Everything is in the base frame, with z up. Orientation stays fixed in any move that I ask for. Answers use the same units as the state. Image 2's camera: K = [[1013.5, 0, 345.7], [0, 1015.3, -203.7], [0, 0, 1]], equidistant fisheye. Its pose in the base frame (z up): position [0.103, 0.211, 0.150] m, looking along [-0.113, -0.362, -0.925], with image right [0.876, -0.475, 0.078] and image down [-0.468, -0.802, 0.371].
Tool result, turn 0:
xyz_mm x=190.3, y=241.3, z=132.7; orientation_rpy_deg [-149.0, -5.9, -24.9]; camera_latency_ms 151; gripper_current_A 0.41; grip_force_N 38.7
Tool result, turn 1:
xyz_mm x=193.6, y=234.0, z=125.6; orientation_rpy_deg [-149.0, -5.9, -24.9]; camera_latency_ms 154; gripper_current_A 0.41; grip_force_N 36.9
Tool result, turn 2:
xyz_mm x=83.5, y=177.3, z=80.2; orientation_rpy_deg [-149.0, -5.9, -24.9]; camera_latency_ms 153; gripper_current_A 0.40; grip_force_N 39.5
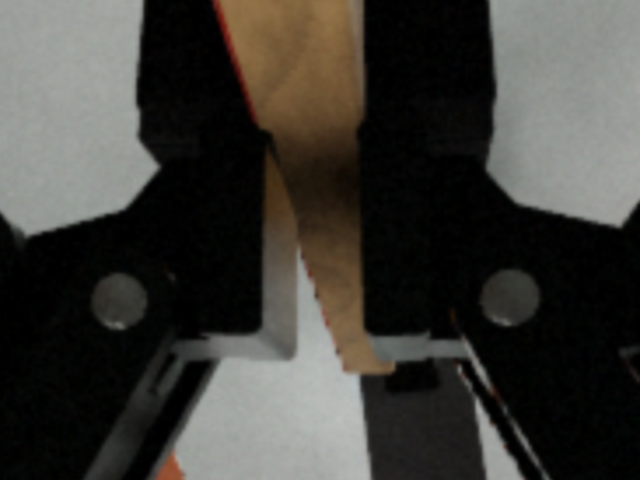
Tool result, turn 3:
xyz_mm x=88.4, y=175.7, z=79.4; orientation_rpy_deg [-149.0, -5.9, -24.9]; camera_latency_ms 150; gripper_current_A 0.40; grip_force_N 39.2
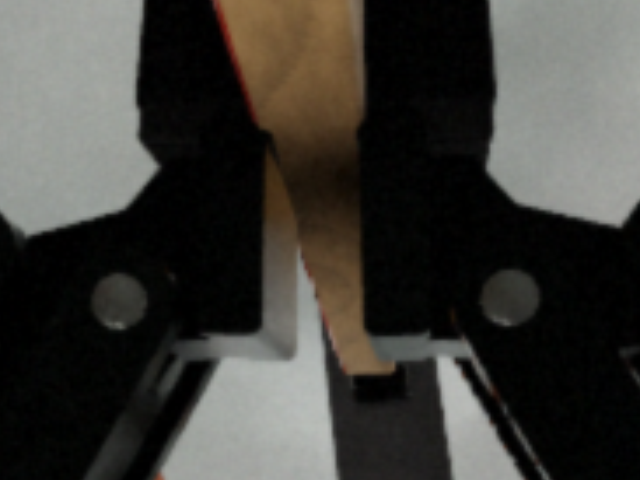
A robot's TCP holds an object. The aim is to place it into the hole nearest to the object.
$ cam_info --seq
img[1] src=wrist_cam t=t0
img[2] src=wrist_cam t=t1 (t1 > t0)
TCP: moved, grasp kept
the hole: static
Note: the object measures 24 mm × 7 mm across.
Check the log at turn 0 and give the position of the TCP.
x=190.3, y=241.3, z=132.7

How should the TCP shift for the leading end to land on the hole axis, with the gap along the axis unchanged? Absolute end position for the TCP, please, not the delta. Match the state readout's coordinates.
x=88.4, y=175.6, z=79.6

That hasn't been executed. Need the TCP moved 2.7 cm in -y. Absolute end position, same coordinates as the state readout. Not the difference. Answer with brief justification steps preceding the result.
Now at x=88.4, y=175.7, z=79.4
Move by x=0.0, y=-27.0, z=0.0
x: 88.4 + 0.0 = 88.4
y: 175.7 - 27.0 = 148.7
z: 79.4 + 0.0 = 79.4
Answer: x=88.4, y=148.7, z=79.4
